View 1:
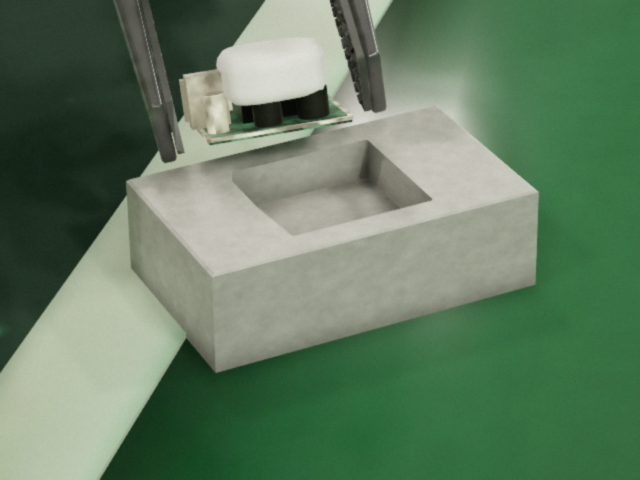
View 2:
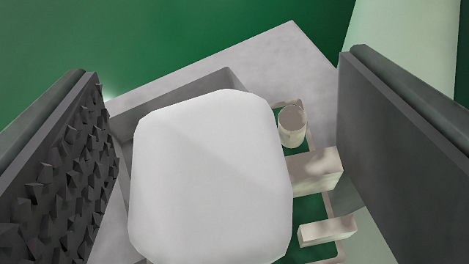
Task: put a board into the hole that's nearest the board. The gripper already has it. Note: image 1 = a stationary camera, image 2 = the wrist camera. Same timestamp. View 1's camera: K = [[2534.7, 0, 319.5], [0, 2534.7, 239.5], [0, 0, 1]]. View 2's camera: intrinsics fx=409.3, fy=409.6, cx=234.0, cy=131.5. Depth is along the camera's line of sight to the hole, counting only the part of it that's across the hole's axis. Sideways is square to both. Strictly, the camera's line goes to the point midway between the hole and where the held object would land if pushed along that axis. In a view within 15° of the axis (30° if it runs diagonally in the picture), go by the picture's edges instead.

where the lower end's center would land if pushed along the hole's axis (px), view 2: [241, 209]
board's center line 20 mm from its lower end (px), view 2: [224, 169]

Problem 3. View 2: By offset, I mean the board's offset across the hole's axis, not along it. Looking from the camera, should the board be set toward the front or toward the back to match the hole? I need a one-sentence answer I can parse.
It should be set toward the back.

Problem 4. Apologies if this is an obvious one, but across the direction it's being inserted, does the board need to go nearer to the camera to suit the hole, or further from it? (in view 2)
further
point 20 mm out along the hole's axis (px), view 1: [327, 122]
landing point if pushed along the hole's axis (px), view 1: [267, 147]
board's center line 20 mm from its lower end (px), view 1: [257, 52]
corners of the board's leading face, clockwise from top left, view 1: [183, 123], [327, 99], [354, 121], [202, 146]

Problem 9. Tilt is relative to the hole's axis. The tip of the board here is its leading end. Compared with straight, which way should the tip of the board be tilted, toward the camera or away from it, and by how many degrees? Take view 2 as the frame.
Toward the camera, 17°

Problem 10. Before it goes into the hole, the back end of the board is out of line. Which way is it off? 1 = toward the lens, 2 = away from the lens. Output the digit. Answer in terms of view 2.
1
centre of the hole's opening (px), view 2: [187, 135]
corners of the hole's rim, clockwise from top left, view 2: [103, 121], [232, 63], [289, 153], [130, 227]

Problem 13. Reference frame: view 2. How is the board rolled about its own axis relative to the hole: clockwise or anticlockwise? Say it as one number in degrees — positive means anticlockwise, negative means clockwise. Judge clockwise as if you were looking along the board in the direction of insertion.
-14

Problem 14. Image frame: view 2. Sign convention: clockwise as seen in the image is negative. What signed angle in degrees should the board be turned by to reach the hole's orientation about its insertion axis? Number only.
14
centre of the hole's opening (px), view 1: [328, 186]

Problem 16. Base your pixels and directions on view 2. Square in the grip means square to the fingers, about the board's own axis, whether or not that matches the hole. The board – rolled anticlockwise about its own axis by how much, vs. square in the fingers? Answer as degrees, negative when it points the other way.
6
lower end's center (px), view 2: [235, 193]

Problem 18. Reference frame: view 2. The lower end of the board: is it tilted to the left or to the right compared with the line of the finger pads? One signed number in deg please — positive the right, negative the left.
5
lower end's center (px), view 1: [267, 122]
